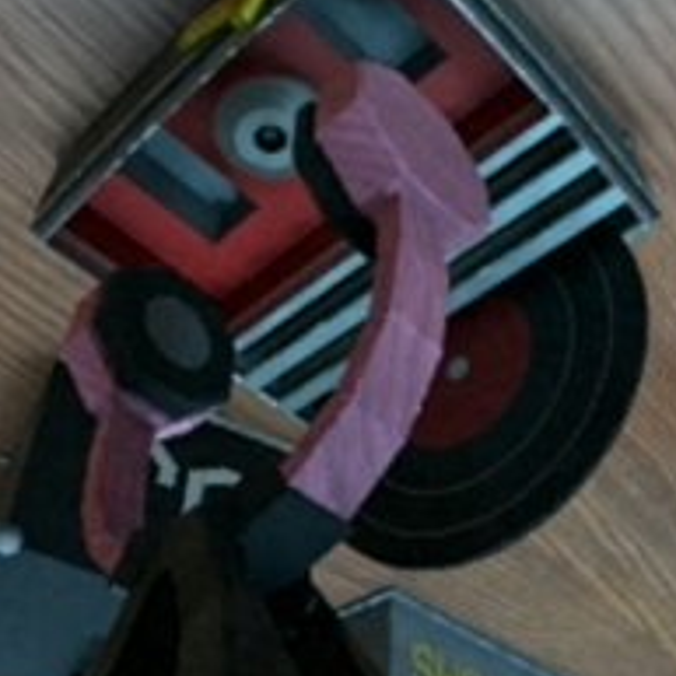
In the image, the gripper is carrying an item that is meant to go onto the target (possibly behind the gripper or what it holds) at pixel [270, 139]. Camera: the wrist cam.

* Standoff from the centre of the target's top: 46.3 mm
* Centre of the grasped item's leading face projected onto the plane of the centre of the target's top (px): (278,128)
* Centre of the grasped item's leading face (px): (267,216)
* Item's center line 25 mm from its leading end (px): (258,276)

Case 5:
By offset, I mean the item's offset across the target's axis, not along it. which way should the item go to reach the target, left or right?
left

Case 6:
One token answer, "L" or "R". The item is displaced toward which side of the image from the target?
R
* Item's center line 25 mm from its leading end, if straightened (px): (259,276)

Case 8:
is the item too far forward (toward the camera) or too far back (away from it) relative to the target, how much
too far forward, 4.2 mm

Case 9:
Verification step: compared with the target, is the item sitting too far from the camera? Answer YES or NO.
NO
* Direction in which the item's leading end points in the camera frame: [0.08, -0.73, 0.68]
